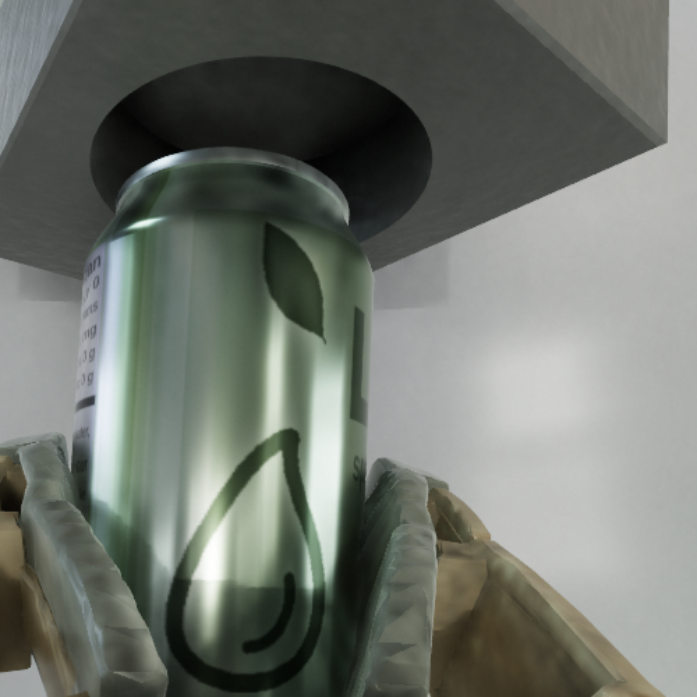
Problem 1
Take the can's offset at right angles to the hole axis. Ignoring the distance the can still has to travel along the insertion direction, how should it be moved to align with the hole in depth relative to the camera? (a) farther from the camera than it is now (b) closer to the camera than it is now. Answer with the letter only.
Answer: b
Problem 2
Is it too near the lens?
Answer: No
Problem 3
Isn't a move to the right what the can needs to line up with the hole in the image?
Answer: Yes
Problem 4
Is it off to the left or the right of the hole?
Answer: left
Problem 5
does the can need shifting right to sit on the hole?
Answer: yes
